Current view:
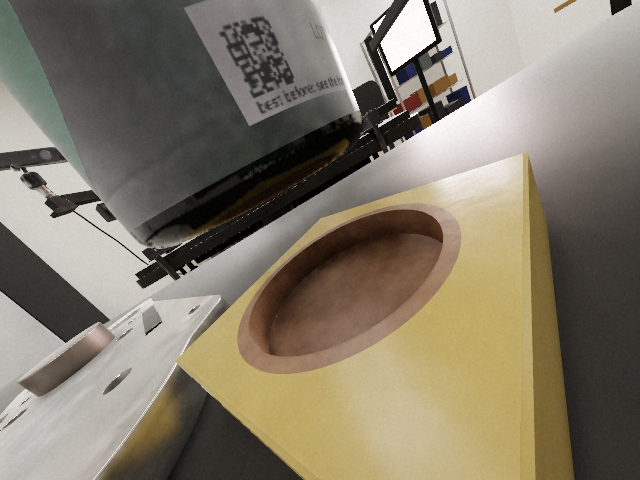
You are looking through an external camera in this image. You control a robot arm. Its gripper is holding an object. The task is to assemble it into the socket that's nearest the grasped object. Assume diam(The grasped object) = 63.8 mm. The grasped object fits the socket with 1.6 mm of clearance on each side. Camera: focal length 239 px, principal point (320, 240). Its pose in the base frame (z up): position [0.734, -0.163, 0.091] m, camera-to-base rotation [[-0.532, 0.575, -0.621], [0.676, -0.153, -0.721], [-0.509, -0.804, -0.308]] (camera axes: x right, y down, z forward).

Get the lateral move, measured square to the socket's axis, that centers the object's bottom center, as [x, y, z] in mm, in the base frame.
[-5.1, 3.0, 0.0]
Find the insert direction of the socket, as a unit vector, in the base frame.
[0.00, 0.00, -1.00]
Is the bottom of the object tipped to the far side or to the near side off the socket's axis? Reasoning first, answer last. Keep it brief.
If it were straight, the object would be seen about 89° from end-on
It's seen about 87° from end-on
Its top leans 89 - 87 = 2° to the near side, so its bottom points to the far side
Answer: Far side
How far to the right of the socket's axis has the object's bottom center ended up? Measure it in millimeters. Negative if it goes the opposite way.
-5.8
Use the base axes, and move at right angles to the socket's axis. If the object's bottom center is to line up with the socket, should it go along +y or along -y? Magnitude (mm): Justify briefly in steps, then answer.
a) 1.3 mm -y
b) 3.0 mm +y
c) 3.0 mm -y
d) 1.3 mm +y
Move right ≈ 5.8 mm, along [-0.79, 0.62, 0.00]
Move to the far side ≈ 0.8 mm, along [-0.62, -0.79, 0.00]
y: 5.8 × 0.62 + 0.8 × -0.79 = 3.0 mm
Answer: b
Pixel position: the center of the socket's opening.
(334, 265)
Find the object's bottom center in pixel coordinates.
(264, 191)
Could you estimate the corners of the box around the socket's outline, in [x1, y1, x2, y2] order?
[248, 209, 443, 356]
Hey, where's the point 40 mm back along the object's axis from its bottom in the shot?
(172, 34)
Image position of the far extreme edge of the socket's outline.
(316, 241)
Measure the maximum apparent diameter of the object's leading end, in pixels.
234 px
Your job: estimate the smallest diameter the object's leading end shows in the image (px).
16 px
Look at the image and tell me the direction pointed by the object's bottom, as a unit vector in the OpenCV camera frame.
[0.45, 0.83, 0.34]
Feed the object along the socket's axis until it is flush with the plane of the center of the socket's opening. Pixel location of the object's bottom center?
(320, 276)
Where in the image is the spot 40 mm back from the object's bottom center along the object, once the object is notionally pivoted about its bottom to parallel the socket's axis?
(164, 43)
